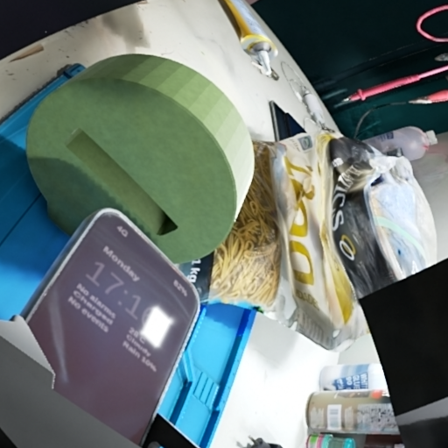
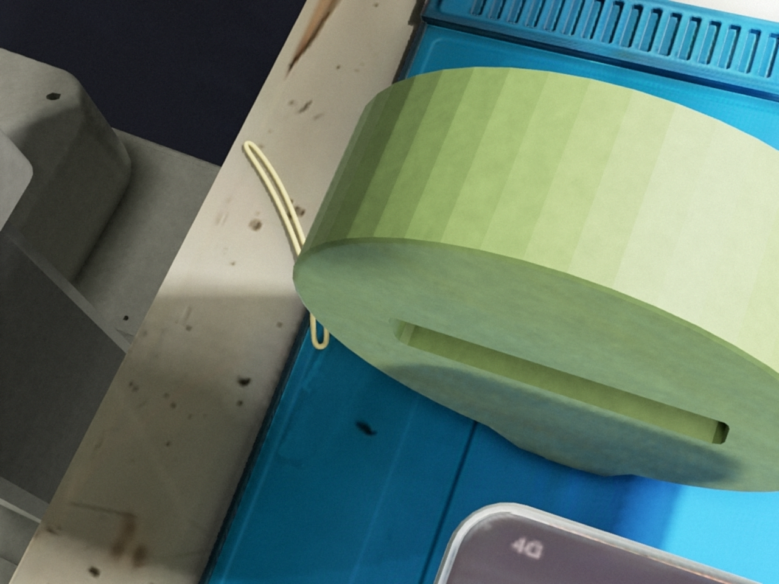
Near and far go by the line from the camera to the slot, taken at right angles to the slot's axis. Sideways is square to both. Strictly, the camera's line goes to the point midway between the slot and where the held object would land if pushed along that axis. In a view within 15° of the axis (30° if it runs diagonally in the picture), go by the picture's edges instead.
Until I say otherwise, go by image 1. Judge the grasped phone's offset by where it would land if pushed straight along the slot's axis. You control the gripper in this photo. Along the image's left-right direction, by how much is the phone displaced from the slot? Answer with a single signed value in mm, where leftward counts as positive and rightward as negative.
-33.9 mm
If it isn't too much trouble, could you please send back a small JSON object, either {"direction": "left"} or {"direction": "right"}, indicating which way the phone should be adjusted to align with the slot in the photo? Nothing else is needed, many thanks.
{"direction": "left"}
